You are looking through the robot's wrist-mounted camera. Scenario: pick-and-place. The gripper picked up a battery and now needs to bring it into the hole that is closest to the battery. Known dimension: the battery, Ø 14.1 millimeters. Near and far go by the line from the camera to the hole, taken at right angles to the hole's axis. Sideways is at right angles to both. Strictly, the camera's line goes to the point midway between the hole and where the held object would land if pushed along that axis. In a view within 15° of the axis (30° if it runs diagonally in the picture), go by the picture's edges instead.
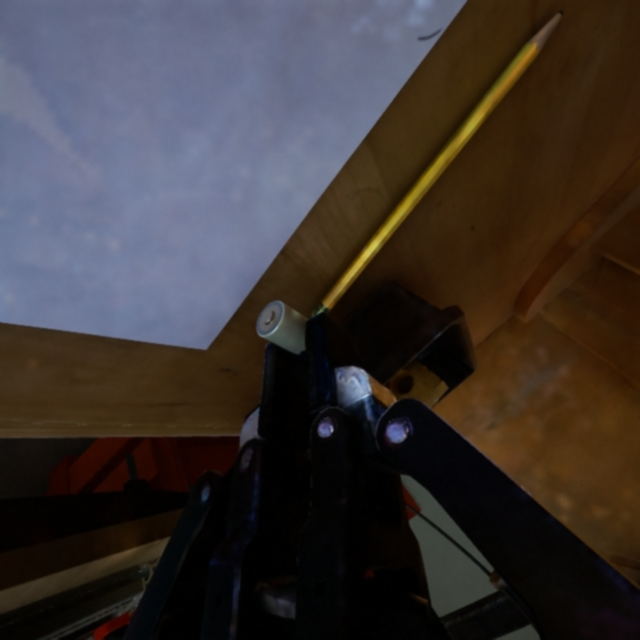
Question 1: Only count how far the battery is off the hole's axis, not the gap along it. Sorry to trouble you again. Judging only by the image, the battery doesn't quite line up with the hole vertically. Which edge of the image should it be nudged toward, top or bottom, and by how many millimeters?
Top, 5.7 mm
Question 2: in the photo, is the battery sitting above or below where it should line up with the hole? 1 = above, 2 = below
2
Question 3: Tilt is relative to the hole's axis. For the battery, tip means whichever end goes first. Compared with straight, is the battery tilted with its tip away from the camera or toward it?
It's tilted with its tip toward the camera.
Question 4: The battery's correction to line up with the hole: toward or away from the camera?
Toward
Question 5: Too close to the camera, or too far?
Too far.
